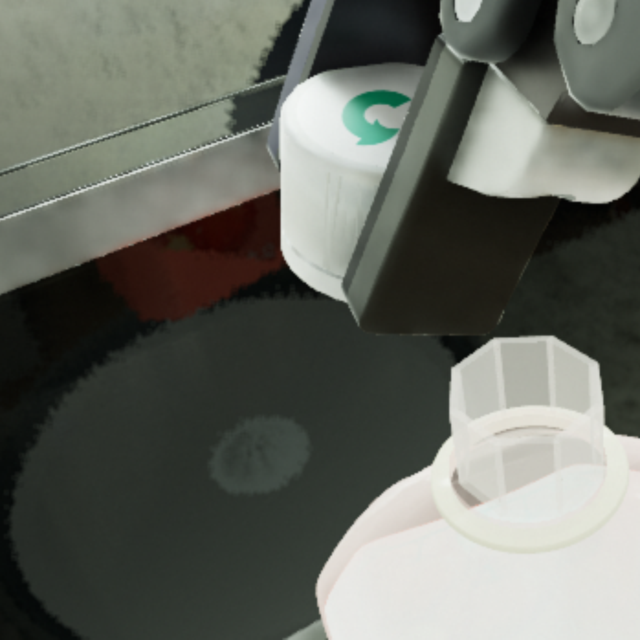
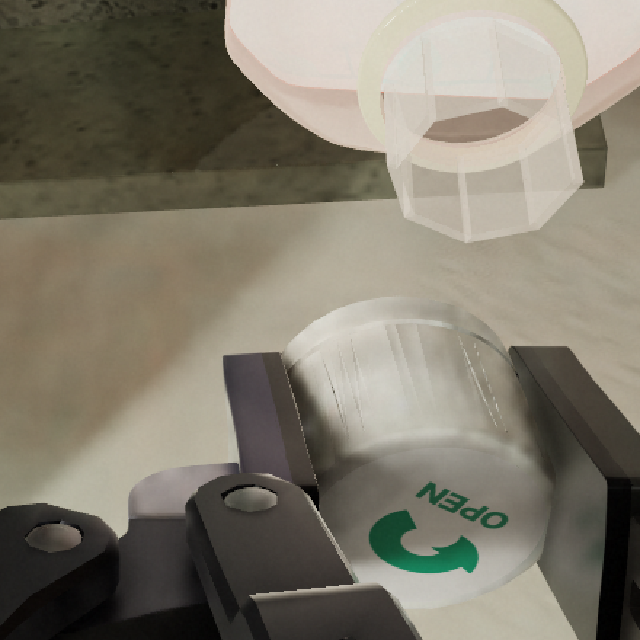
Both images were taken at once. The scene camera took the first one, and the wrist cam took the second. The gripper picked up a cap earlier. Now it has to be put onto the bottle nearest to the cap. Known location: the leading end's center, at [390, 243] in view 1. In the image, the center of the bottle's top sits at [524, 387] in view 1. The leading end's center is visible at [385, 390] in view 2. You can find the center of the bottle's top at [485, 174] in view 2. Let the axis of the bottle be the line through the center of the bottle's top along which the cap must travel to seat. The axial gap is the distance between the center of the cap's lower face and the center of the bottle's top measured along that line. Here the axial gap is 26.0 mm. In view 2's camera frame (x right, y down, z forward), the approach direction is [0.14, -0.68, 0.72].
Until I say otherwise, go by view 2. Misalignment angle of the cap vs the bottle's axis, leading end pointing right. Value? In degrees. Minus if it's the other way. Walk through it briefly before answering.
Leading end at [385, 390]
20 mm back along its center line: [414, 508]
If it were straight, that would be at [390, 521]
The difference has a component of 25.6 px right
At about 8.88 px/mm, that's 25.6 / 8.88 = 2.9 mm
Its back end leans asin(2.9 / 20) = 8° that way, so its leading end points left
Answer: -8
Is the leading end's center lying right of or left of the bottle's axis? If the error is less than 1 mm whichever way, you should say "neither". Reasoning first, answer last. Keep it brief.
Leading end at [385, 390], bottle at [485, 174]
Gap along the axis ≈ 26.0 mm
Pushed straight on, it lands at [381, 249]
Its miss has a component of 109.4 px left
Scale that way ≈ 7.55 px/mm
Offset = 109.4 / 7.55 = 14.5 mm
Answer: left
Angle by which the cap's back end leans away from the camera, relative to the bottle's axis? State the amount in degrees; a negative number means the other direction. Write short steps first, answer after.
Leading end at [385, 390]
20 mm back along its center line: [414, 508]
If it were straight, that would be at [390, 521]
The difference has a component of 10.8 px closer to the camera
At about 5.16 px/mm, that's 10.8 / 5.16 = 2.1 mm
Its back end leans asin(2.1 / 20) = 6° that way, so its leading end points farther from the camera
Answer: -6
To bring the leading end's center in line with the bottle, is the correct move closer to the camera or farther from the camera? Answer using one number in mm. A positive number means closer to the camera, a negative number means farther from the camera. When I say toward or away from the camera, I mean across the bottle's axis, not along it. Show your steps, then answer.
View 2: leading end at [385, 390], bottle at [485, 174]
View 1: leading end at [390, 243], bottle at [524, 387]
Let g be the gap along the axis, d the offset away from view 2's camera, and s the offset to the right in view 2
s ≈ -14.5 mm
In view 2 it looks 25.7 mm out along the axis: 0.65 g + 0.76 d + 0.05 s = 25.7
In view 1 it looks 22.1 mm out along the axis: 0.71 g - 0.4 d - 0.58 s = 22.1
Solving: g = 26.2 mm, d = 12.3 mm
Answer: 12.3
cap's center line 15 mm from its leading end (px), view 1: [393, 159]
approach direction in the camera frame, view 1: [0.13, 0.81, 0.58]
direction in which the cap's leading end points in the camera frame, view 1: [-0.04, 0.77, 0.64]
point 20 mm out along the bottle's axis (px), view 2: [498, 280]
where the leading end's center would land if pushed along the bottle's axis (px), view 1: [411, 370]
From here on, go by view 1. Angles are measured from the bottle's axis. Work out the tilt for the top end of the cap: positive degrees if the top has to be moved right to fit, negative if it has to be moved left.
-9°
